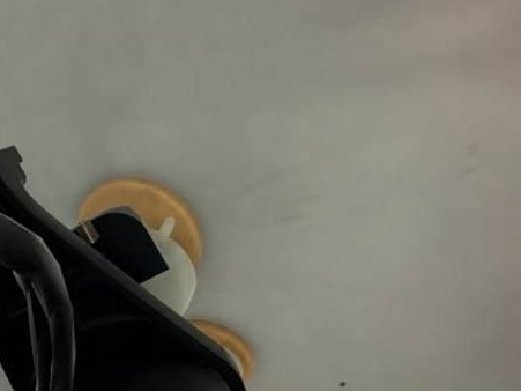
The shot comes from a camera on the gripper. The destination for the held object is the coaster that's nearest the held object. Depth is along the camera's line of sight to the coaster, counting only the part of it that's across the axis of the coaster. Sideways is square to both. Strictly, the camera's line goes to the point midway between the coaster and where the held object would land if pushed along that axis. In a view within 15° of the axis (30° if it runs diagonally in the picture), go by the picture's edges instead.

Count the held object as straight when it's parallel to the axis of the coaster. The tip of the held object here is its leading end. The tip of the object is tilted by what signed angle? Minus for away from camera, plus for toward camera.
-2°
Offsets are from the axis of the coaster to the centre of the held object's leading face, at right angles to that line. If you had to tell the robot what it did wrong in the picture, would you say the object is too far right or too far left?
I'd say it's too far right.
